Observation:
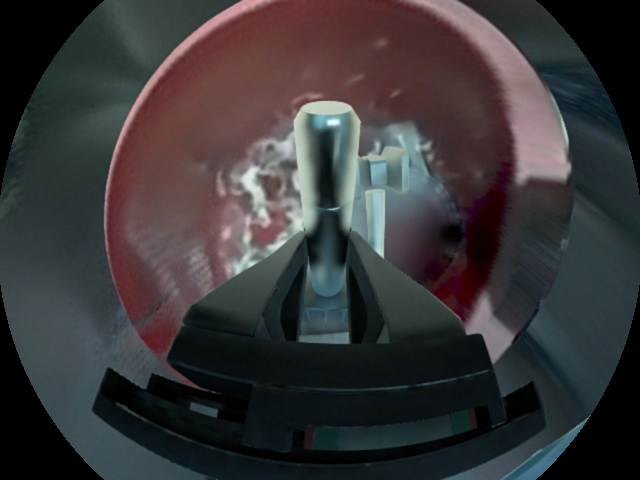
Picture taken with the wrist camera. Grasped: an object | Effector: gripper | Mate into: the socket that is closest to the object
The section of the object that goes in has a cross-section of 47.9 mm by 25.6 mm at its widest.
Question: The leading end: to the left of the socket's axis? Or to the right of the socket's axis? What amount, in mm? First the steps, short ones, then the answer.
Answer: Leading end at (327, 306), socket at (330, 315)
Gap along the axis ≈ 22.0 mm
Pushed straight in, it lands at (326, 315)
Its miss has a component of 4.3 px to the left
Scale that way ≈ 1.21 px/mm
Offset = 4.3 / 1.21 = 3.6 mm
Answer: Left, 3.6 mm

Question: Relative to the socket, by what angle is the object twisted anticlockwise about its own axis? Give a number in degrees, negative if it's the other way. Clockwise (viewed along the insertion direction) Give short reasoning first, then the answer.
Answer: Across its leading end, its midline runs from (295, 304) to (358, 308)
Matched to the socket, that would run from (295, 308) to (358, 303)
So it's rolled about 9° clockwise
Answer: -9

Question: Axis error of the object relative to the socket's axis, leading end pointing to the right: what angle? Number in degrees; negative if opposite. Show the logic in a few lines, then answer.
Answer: Leading end at (327, 306)
50 mm back along its center line: (327, 272)
If it were straight, that would be at (329, 277)
The difference has a component of 2.3 px to the left
At about 1.85 px/mm, that's 2.3 / 1.85 = 1.2 mm
Its back end leans asin(1.2 / 50) = 1° that way, so its leading end points to the right
Answer: 1

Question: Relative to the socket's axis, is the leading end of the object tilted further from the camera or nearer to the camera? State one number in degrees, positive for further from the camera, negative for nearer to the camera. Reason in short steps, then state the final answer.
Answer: If it were straight, the object would be seen about 19° from end-on
It's seen about 22° from end-on
Its back end leans 22 - 19 = 3° further from the camera, so its leading end points nearer to the camera
Answer: -3
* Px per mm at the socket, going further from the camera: 1.1
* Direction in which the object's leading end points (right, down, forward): [0.02, 0.63, 0.78]
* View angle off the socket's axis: 16°
